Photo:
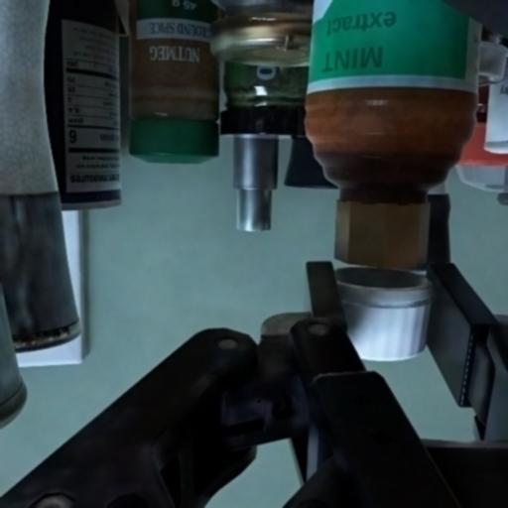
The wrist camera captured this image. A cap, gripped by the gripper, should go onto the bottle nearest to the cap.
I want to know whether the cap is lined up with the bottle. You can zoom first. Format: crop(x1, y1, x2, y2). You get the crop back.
crop(270, 230, 470, 430)
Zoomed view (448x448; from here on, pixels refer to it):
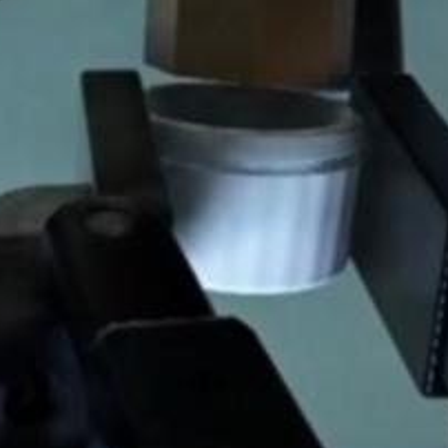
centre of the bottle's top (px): (245, 67)
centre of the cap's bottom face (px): (241, 105)
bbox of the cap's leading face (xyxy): [117, 81, 369, 134]
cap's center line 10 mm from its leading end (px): (236, 185)
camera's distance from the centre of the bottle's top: 16.9 cm
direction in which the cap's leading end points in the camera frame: [0.02, -0.98, -0.18]
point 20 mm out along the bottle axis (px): (237, 227)
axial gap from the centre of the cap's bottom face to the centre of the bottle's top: 4 mm
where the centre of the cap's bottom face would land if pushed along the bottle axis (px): (243, 69)
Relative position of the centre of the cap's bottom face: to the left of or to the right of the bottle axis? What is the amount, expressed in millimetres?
0 mm
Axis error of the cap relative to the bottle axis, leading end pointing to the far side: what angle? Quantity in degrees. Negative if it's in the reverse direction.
-1
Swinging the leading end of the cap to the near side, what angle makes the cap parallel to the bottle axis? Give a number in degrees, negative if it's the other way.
-1
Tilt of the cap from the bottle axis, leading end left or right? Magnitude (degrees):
0°
